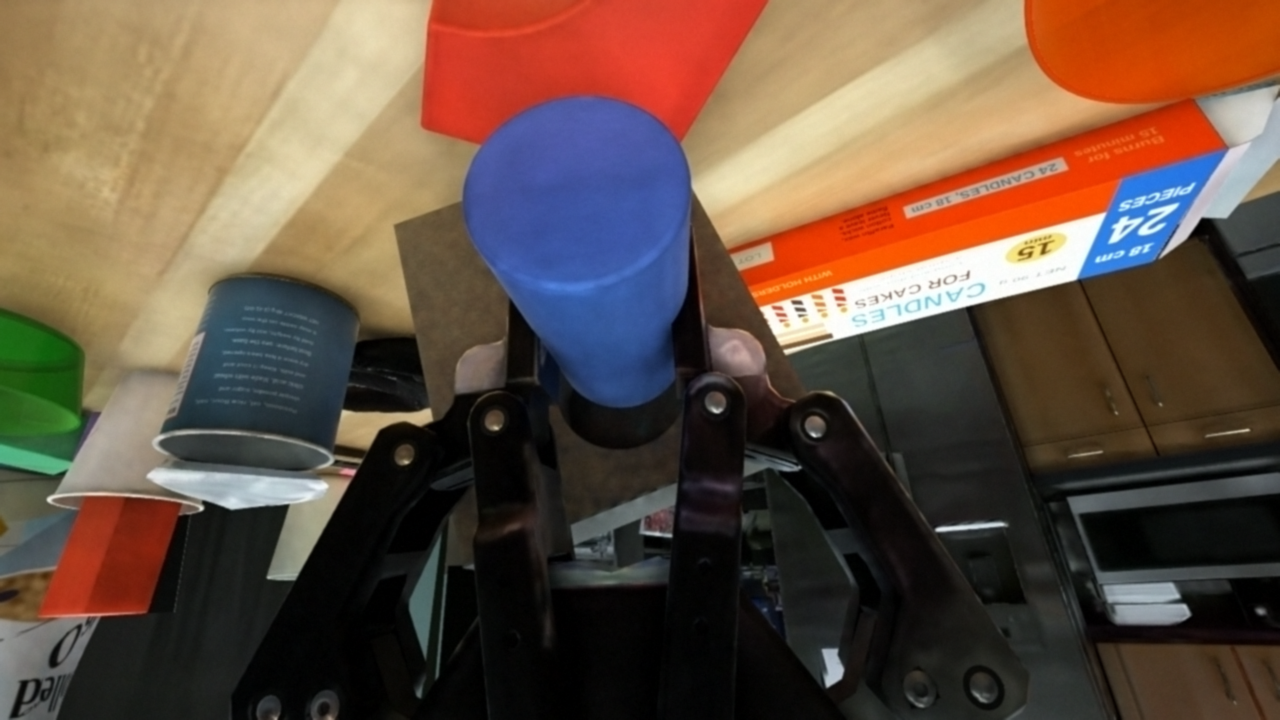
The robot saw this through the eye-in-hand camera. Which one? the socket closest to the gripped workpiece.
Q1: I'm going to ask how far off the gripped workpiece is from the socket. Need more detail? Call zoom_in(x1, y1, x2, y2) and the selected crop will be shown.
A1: zoom_in(410, 90, 890, 570)
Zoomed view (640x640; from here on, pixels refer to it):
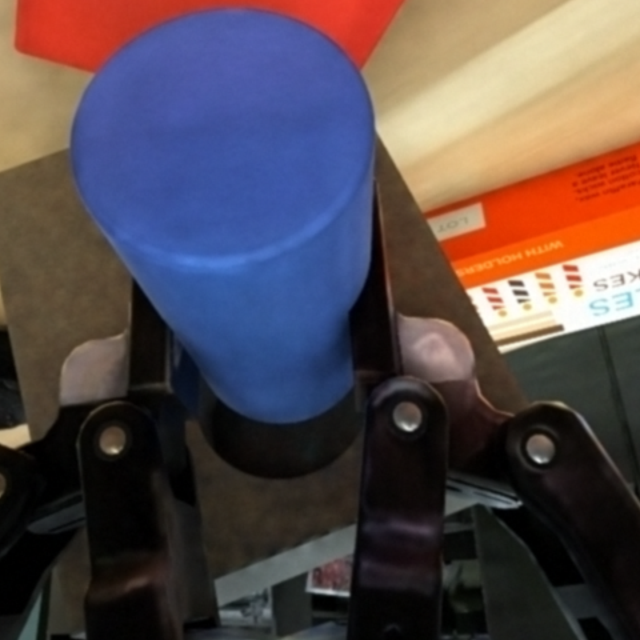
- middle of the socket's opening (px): [281, 392]
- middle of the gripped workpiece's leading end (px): [282, 342]
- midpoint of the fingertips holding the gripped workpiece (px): [261, 205]
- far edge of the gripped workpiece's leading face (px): [259, 270]
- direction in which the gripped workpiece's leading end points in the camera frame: [0.07, 0.32, 0.95]
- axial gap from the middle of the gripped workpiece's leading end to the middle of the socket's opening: 8 mm
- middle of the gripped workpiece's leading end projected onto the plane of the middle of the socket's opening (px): [286, 356]
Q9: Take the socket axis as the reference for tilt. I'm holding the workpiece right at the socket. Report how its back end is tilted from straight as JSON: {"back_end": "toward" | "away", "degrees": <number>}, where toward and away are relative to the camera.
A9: {"back_end": "toward", "degrees": 7}
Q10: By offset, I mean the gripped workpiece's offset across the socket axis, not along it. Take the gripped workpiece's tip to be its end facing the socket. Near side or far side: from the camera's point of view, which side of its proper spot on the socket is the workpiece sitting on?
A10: Far side
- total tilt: 7 deg
